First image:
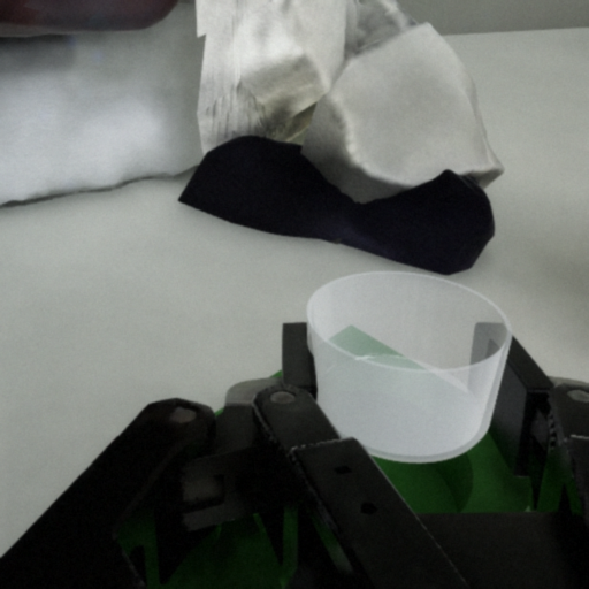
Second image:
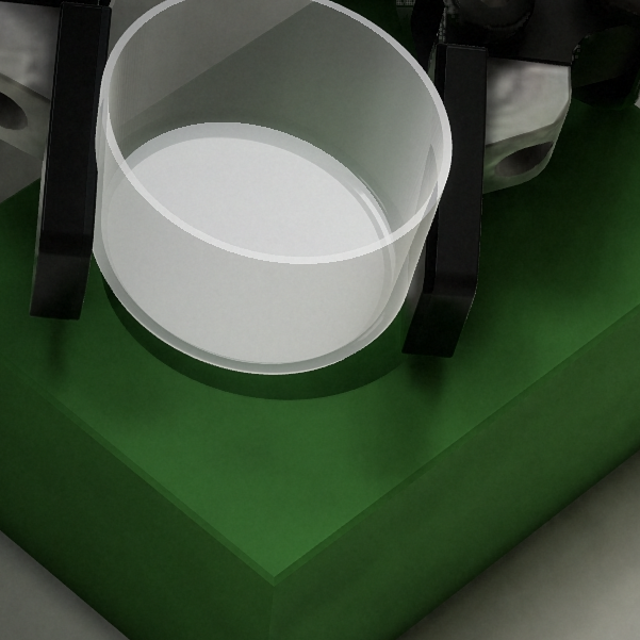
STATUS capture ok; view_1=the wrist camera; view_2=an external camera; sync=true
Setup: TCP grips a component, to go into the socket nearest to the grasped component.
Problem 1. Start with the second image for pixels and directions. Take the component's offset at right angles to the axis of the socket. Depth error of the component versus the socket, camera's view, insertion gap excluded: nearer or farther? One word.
nearer
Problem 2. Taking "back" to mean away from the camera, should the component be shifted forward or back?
back
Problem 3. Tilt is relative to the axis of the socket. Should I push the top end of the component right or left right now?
Left
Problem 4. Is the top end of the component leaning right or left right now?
Right
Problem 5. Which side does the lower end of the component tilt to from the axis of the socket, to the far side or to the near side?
far side
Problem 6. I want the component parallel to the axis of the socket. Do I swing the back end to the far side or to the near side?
far side
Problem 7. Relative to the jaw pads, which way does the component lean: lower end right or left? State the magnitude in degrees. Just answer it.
left, 1 deg
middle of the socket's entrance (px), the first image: (379, 453)
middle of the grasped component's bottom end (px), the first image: (396, 406)
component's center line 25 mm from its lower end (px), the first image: (406, 321)
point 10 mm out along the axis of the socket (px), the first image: (386, 425)
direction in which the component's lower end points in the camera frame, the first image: [-0.01, 0.87, 0.49]
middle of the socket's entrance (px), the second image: (269, 272)
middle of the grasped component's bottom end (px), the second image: (247, 250)
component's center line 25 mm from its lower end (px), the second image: (274, 132)
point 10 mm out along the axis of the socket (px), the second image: (273, 221)
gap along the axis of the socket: 10.6 mm
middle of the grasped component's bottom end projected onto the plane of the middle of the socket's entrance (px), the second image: (242, 303)
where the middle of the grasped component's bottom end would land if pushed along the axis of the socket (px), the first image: (389, 436)
